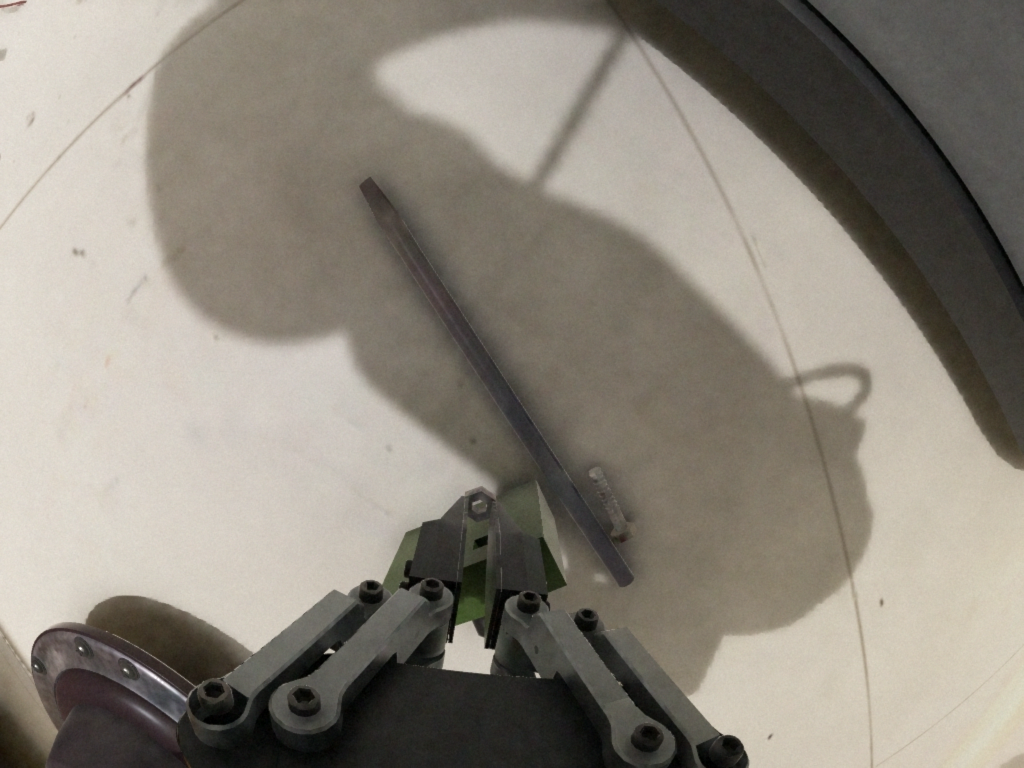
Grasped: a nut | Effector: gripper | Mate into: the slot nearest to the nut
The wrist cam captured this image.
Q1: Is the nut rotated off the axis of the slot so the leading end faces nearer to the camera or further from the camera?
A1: Further
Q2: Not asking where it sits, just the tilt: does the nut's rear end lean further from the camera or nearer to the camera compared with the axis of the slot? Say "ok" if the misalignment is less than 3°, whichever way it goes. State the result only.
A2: Nearer
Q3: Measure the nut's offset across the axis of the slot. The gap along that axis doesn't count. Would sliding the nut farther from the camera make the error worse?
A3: Yes
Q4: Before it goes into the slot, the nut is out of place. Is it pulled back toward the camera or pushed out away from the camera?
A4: Pushed out
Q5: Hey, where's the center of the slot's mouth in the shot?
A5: (494, 536)
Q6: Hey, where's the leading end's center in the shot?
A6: (485, 516)
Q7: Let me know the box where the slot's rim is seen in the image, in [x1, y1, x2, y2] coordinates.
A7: [472, 523, 516, 550]
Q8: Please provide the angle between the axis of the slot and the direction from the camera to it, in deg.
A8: 67.5°
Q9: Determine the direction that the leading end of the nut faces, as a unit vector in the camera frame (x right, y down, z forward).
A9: [0.37, 0.89, 0.25]
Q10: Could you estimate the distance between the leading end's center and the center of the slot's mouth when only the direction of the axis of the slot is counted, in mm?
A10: 7.3 mm
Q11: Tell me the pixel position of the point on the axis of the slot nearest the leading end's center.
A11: (485, 519)
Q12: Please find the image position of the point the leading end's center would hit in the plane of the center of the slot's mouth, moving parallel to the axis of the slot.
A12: (494, 533)
